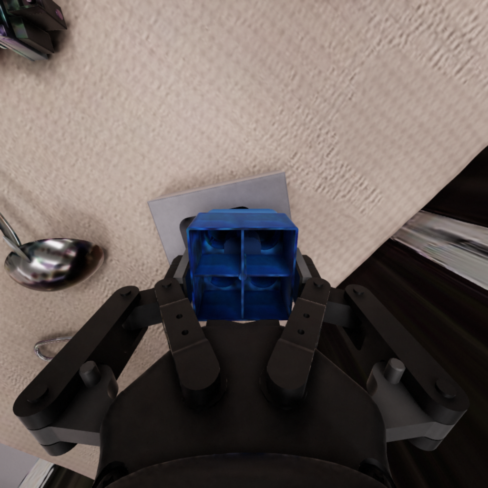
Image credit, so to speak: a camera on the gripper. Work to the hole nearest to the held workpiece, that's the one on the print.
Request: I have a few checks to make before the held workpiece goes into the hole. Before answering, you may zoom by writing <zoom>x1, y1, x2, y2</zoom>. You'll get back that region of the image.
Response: <zoom>170, 150, 390, 370</zoom>
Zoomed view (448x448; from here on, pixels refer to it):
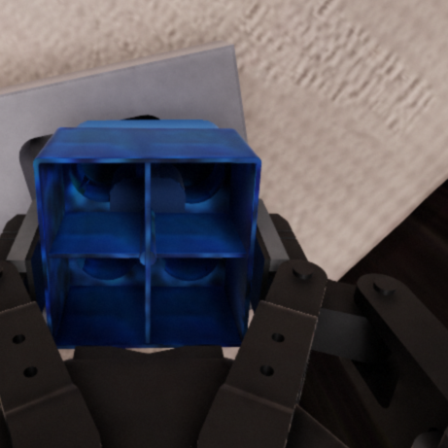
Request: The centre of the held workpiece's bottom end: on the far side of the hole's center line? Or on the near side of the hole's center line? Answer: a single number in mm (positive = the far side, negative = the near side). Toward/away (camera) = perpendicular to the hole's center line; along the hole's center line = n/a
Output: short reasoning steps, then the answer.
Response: Leading end at [147, 193], hole at [106, 199]
Gap along the axis ≈ 0.9 mm
Pushed straight in, it lands at [147, 192]
Its miss has a component of 10.7 px to the near side
Scale that way ≈ 2.28 px/mm
Offset = 10.7 / 2.28 = 4.7 mm
Answer: -4.7
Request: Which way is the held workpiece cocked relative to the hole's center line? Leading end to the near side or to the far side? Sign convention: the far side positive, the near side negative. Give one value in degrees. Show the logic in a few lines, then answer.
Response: If it were straight, the held workpiece would be seen about 21° from end-on
It's seen about 20° from end-on
Its tail end leans 21 - 20 = 1° to the near side, so its leading end points to the far side
Answer: 1
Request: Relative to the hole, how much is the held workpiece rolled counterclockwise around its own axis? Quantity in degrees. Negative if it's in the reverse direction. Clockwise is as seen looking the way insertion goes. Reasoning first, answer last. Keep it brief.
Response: Across its leading end, its midline runs from [74, 193] to [220, 193]
Matched to the hole, that would run from [76, 207] to [219, 179]
So it's rolled about 12° clockwise
Answer: -12
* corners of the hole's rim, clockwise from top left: [13, 142], [164, 110], [192, 251], [56, 276]
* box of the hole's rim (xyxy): [13, 110, 192, 276]
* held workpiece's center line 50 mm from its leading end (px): [147, 249]
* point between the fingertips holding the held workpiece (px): [147, 224]
